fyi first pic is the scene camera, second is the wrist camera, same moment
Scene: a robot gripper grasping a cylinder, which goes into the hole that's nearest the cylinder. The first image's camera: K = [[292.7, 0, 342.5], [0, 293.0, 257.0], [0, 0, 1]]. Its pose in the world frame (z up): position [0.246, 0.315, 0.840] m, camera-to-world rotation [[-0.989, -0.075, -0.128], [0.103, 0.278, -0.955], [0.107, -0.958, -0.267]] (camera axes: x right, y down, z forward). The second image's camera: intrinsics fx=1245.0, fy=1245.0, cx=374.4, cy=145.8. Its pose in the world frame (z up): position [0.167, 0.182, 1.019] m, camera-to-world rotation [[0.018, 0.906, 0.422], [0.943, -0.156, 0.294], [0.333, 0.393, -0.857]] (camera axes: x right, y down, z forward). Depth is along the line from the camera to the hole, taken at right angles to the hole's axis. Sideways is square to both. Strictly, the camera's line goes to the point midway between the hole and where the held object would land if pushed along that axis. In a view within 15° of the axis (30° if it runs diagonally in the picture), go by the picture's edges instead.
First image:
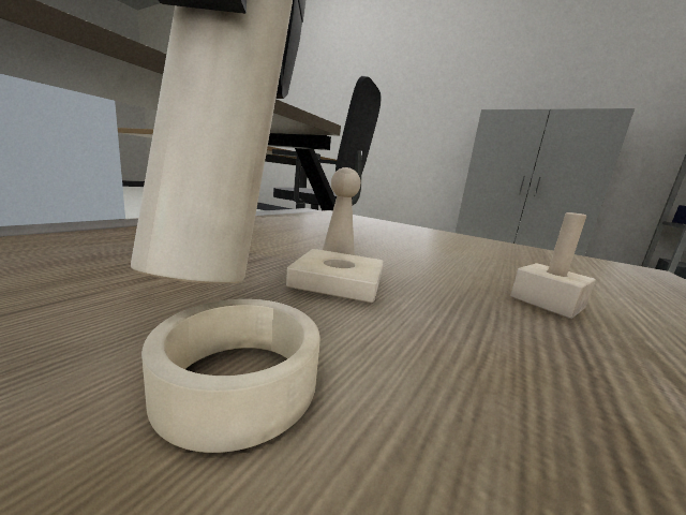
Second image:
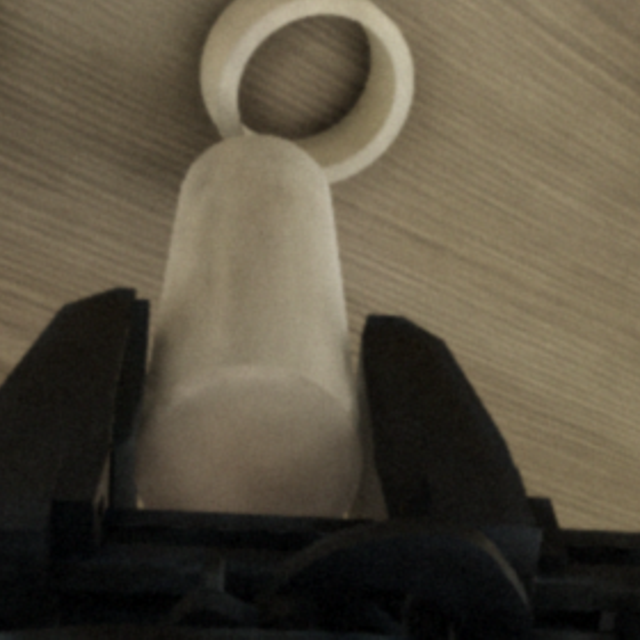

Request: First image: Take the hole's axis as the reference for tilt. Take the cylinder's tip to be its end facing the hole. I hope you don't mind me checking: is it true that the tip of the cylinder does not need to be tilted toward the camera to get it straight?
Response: Yes
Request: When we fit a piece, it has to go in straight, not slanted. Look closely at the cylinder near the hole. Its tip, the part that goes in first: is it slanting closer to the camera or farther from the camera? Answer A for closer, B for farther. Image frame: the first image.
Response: A
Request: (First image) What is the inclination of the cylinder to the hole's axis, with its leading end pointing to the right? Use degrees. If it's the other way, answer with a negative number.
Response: -9.5
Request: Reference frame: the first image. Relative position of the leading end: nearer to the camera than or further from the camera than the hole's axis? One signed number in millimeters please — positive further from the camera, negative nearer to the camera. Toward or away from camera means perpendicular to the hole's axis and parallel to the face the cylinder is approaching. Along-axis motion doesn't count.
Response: 20.5
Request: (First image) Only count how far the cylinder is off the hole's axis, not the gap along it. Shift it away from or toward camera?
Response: Toward
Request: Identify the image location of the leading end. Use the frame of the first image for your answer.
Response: [191, 274]
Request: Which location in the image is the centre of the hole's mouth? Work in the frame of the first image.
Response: [239, 331]
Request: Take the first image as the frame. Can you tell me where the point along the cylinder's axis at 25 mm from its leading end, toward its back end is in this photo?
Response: [206, 190]
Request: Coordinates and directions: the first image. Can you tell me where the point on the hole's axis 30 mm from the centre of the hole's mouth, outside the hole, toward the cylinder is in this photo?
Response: [241, 214]
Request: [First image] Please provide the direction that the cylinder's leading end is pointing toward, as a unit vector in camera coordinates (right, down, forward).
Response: [-0.17, 0.99, 0.01]
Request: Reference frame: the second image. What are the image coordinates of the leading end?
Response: [255, 203]
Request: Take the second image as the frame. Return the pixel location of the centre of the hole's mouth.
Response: [318, 94]
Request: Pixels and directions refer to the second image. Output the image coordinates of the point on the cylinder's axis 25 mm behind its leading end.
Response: [254, 256]
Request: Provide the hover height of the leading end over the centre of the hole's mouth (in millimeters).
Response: 8.5
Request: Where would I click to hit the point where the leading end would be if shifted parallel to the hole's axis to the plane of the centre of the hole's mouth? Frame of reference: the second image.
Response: [244, 185]
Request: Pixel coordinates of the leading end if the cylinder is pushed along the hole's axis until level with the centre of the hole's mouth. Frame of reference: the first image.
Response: [192, 301]
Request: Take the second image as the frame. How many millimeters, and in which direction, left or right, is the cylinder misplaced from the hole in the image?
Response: 15.7 mm, left
